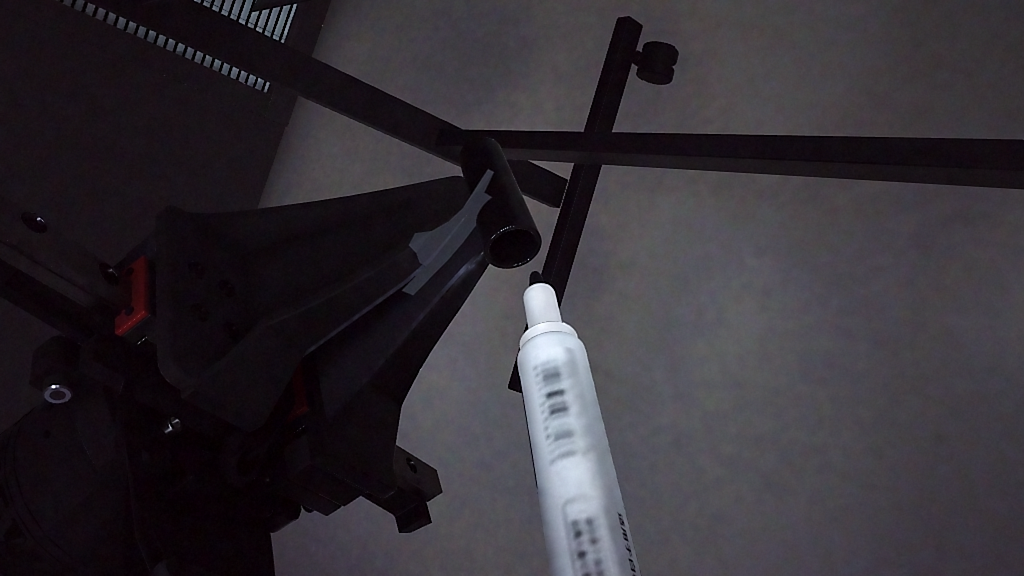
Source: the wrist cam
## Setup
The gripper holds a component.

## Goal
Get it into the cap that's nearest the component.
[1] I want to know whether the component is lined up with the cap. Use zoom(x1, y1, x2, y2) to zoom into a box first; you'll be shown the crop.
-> zoom(430, 200, 620, 390)
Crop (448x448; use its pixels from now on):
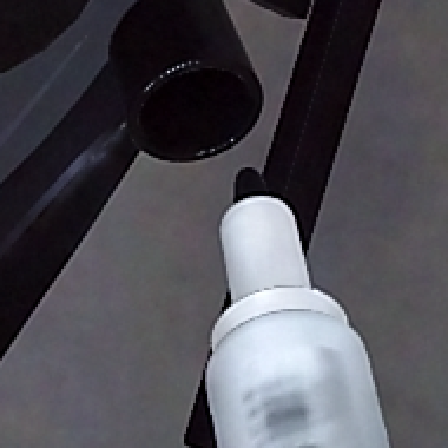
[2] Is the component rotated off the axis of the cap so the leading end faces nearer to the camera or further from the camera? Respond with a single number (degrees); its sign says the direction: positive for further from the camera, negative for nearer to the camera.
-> +6.1
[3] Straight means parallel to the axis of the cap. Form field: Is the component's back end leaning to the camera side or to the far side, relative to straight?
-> The back end leans 6.1° to the camera side.
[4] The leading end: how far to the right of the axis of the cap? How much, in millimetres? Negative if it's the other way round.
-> +2.7
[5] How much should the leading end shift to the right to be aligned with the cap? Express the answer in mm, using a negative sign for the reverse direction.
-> -2.7
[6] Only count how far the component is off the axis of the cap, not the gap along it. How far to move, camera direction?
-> 2.8 mm toward the camera.
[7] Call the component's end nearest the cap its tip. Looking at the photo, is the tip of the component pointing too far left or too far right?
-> It's pointing too far right.
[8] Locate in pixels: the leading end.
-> (246, 171)
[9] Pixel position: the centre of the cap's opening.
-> (196, 113)
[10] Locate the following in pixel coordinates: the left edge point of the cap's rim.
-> (142, 134)
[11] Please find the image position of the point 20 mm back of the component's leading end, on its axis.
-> (275, 313)
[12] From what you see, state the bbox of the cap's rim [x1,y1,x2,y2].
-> [140, 70, 252, 155]
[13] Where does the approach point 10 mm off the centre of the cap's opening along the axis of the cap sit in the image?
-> (221, 182)
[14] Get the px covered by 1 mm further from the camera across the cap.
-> 6.8
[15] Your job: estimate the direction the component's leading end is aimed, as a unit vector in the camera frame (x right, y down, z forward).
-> [-0.12, -0.68, 0.73]
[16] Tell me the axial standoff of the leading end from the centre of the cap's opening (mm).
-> 7.2 mm
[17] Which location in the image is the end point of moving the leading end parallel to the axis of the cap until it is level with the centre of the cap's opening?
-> (227, 122)
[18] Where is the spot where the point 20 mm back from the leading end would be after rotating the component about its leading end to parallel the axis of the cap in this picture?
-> (303, 319)
